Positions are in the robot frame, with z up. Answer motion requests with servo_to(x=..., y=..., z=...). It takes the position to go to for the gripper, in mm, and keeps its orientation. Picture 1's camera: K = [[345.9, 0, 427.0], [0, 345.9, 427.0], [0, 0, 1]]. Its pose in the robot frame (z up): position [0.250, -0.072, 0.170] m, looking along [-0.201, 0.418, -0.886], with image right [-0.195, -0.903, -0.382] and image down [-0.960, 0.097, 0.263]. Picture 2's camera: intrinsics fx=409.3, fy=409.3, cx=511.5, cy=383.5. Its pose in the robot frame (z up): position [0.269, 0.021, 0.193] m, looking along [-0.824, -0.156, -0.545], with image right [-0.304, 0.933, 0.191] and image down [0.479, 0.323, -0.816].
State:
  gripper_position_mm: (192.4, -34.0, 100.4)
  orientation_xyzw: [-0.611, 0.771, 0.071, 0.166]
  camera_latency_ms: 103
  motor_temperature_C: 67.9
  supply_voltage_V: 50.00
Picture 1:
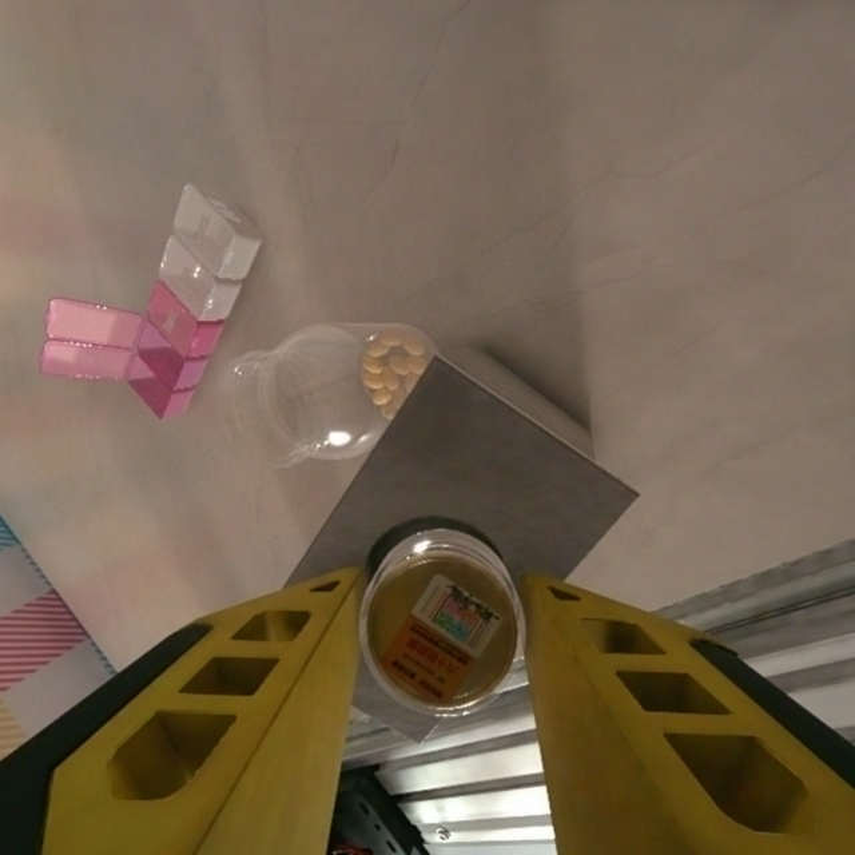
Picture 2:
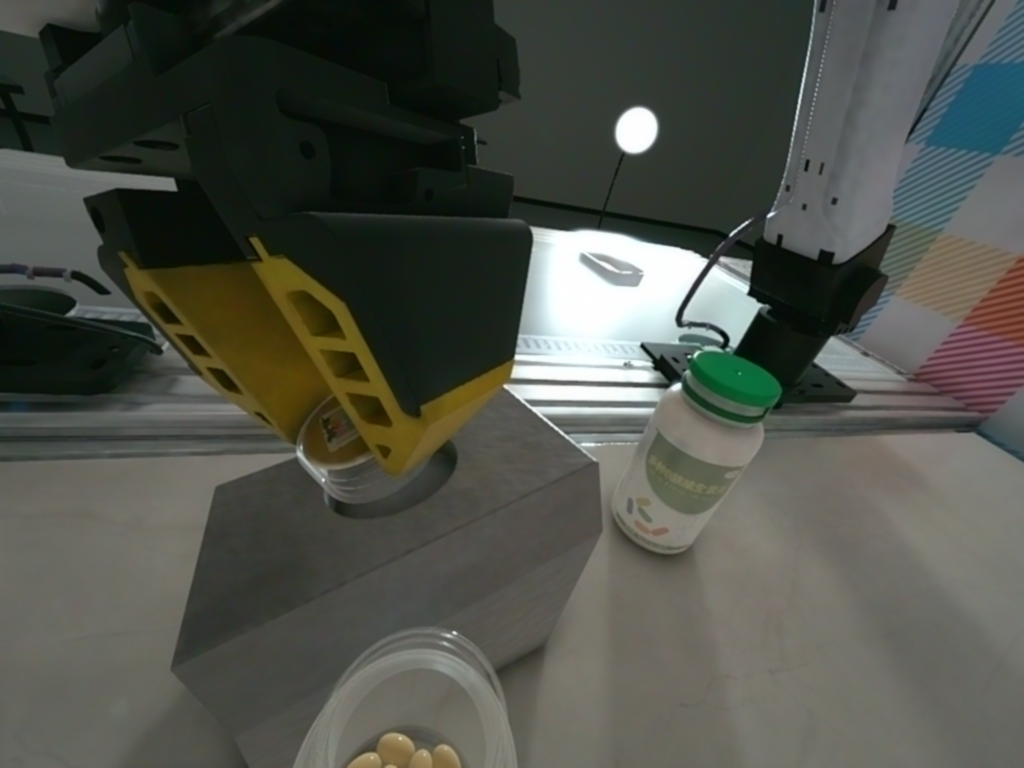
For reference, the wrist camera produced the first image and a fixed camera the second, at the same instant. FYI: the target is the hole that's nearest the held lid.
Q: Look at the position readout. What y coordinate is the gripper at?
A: -34.0 mm
